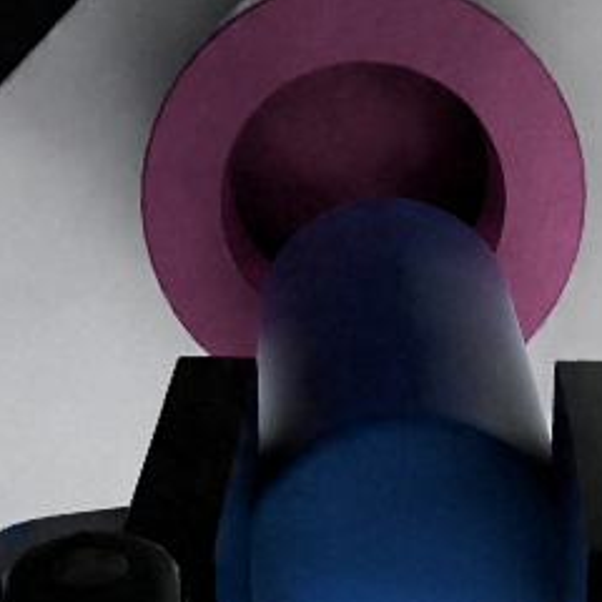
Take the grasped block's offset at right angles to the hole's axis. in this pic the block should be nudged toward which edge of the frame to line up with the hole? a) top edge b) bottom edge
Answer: a
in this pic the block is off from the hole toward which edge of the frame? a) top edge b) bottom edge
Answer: b
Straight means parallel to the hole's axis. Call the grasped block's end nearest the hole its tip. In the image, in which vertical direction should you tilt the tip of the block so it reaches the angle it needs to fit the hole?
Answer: Down
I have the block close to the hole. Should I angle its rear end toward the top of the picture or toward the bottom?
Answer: Top
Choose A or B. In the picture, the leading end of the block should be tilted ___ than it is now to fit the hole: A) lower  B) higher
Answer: A
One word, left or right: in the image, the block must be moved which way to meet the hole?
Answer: left
